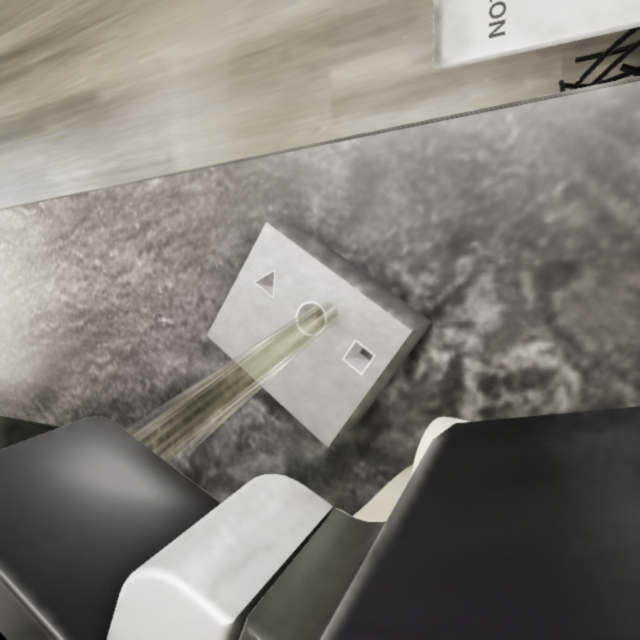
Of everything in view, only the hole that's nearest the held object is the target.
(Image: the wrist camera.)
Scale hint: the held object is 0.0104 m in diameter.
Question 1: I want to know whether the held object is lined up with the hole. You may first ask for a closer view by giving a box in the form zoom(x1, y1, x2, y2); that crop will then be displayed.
zoom(270, 250, 390, 370)
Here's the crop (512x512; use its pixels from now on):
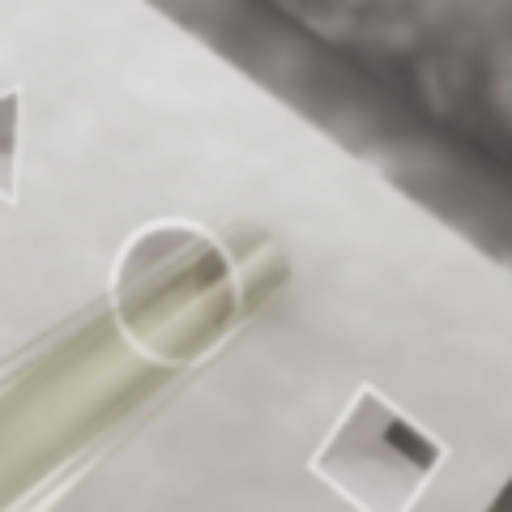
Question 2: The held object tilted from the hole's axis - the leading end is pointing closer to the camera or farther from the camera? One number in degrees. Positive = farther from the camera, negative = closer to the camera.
+9
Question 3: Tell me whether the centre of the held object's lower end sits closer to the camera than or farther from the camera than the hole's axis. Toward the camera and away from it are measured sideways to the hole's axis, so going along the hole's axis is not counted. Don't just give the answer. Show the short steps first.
Leading end at [239, 268], hole at [174, 293]
Gap along the axis ≈ 1.5 mm
Pushed straight in, it lands at [246, 266]
Its miss has a component of 75.0 px closer to the camera
Scale that way ≈ 8.72 px/mm
Offset = 75.0 / 8.72 = 8.6 mm
Answer: closer
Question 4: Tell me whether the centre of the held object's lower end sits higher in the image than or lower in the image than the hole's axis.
higher
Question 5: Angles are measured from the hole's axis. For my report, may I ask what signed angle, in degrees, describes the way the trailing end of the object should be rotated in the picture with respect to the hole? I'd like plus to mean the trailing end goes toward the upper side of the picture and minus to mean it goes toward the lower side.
+9°
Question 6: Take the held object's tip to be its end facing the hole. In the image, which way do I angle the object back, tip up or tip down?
Tip down
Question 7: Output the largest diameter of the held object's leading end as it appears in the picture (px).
104 px
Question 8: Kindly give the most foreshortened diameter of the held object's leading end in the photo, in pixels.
97 px
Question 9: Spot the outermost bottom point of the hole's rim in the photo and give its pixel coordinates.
[186, 358]
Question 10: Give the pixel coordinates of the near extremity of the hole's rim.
[232, 282]
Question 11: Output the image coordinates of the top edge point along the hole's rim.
[162, 227]
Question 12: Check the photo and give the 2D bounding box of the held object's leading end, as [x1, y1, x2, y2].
[189, 216, 290, 318]
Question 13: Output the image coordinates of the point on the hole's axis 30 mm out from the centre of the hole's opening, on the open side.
[15, 323]
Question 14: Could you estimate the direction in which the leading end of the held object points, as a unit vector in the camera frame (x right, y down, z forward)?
[0.28, -0.22, 0.93]
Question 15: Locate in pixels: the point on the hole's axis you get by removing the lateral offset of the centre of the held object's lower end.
[167, 294]
